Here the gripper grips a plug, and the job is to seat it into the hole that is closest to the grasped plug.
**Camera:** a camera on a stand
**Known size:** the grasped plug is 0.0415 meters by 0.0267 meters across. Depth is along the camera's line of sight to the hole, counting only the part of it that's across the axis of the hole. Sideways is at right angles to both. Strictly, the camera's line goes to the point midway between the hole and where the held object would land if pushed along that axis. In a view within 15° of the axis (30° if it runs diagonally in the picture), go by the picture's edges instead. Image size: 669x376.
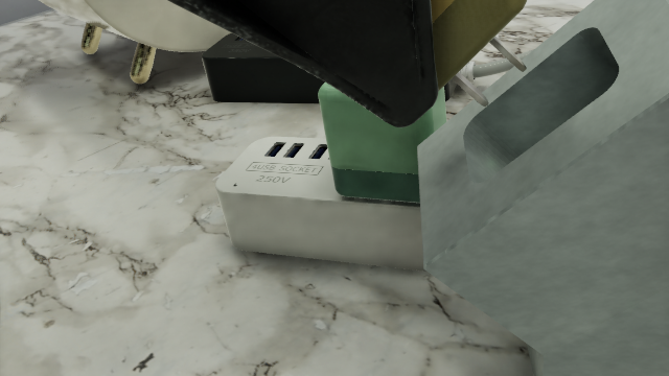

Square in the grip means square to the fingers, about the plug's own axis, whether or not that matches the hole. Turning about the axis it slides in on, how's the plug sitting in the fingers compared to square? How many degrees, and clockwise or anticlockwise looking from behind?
8 degrees anticlockwise
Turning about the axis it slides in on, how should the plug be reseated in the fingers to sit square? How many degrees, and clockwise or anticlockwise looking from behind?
8 degrees clockwise
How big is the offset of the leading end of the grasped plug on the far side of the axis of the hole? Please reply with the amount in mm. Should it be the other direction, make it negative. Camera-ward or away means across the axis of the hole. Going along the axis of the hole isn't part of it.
+2.7
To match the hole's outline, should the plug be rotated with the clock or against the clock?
with
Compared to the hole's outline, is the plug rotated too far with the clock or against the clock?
against
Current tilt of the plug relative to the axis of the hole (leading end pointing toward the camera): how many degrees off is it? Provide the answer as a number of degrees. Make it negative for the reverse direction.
+2
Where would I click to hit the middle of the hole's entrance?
(532, 105)
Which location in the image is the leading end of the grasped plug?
(504, 85)
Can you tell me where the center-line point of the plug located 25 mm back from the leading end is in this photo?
(435, 23)
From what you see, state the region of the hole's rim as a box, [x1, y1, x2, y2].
[461, 20, 625, 191]
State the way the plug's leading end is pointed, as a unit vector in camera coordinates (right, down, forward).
[0.76, 0.56, 0.34]
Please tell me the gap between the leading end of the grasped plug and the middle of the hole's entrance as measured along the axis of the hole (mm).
8.3 mm
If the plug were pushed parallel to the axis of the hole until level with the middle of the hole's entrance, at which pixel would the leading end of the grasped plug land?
(525, 105)
